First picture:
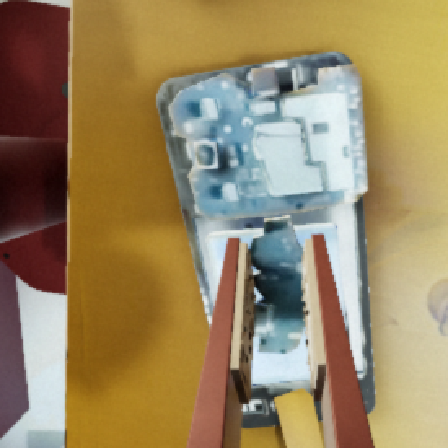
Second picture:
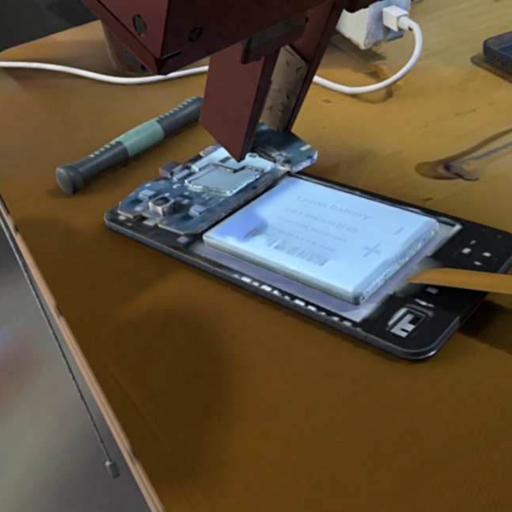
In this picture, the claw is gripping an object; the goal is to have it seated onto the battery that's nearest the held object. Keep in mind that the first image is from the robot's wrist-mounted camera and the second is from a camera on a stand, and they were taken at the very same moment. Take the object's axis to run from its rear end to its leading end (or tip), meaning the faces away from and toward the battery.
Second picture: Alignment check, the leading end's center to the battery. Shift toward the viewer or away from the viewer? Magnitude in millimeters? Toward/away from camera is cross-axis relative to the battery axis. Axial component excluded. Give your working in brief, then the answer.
The second picture: leading end at (266, 145), battery at (316, 227)
The first picture: leading end at (281, 288), battery at (282, 310)
Let g be the gap along the axis, d the offset away from the second picture's camera, and s the offset to the right in the second picture
s ≈ -14.8 mm
In the second picture it looks 33.8 mm out along the axis: 0.83 g + 0.56 d + 0.02 s = 33.8
In the first picture it looks -7.5 mm out along the axis: 0.44 g - 0.69 d + 0.57 s = -7.5
Solving: g = 29.4 mm, d = 17.4 mm
Answer: 17.4 mm toward

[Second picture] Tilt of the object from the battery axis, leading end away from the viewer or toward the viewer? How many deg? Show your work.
If it were straight, the object would be seen about 63° from end-on
It's seen about 62° from end-on
Its rear end leans 63 - 62 = 1° toward the viewer, so its leading end points away from the viewer
Answer: 1° away
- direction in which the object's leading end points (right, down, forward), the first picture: [0.01, -0.35, 0.94]
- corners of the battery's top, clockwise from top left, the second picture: (199, 235), (285, 173), (440, 219), (358, 298)
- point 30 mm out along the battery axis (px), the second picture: (308, 159)
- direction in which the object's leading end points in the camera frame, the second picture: [0.12, 0.80, 0.58]
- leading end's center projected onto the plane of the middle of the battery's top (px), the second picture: (276, 209)
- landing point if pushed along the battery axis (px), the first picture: (281, 261)
